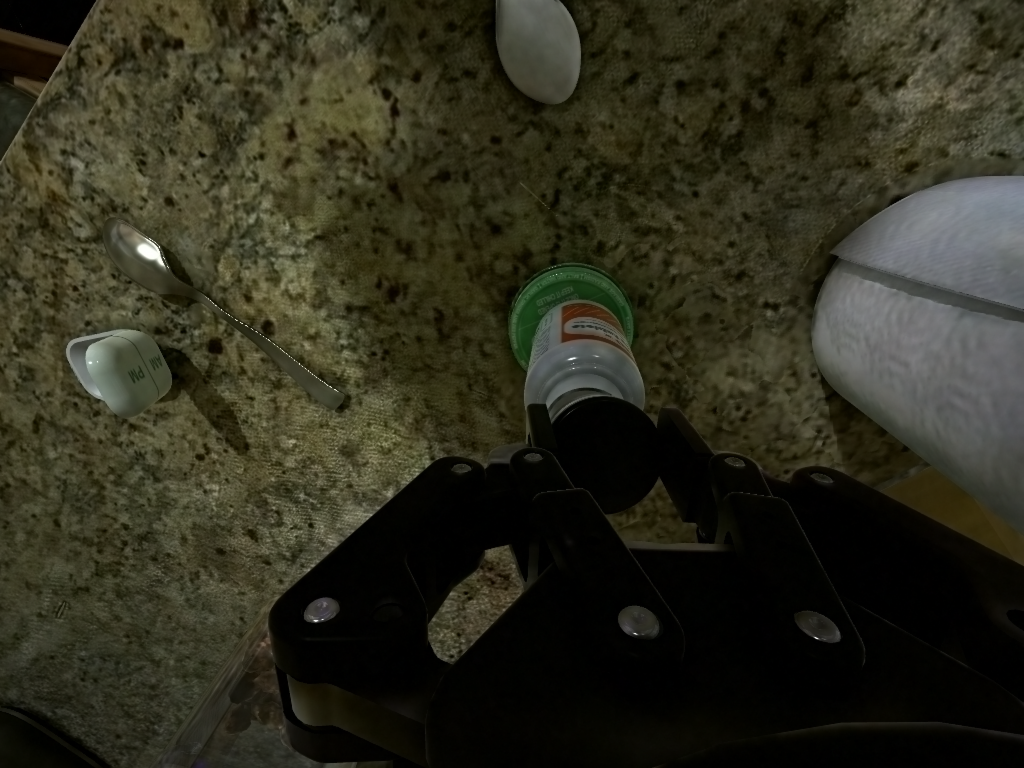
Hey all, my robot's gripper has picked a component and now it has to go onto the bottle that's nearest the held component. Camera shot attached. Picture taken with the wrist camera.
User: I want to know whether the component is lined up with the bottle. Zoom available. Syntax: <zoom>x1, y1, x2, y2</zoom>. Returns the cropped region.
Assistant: <zoom>490, 340, 670, 520</zoom>
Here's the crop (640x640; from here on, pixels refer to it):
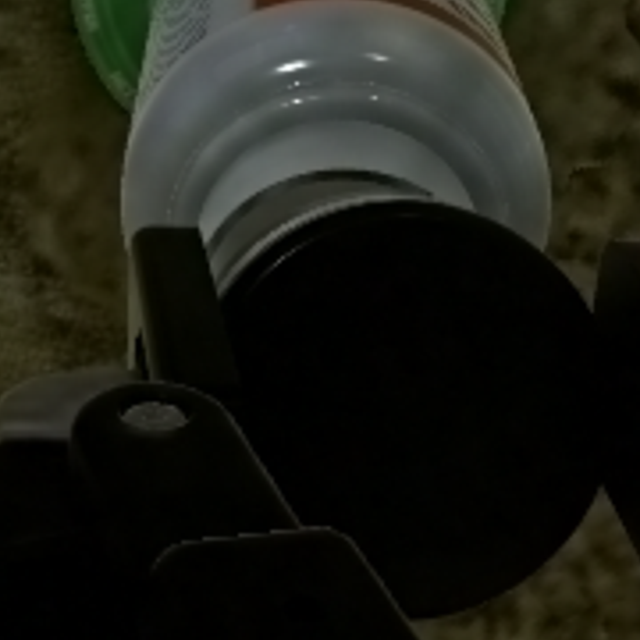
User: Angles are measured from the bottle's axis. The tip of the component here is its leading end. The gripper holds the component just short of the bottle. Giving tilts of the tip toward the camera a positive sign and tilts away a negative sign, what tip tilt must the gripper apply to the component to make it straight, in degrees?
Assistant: +18°
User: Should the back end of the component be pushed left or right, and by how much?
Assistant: Left, 8°
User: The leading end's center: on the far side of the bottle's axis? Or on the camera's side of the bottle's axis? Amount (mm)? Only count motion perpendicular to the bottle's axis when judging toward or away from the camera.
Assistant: 4.9 mm to the far side
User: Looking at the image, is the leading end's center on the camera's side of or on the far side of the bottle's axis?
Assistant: far side
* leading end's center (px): [377, 385]
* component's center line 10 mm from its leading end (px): [396, 406]
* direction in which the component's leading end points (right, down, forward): [0.00, -0.06, 1.00]
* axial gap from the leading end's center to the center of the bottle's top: 8.3 mm
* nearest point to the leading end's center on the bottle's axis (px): [345, 346]
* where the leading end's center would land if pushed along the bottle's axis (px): [372, 346]
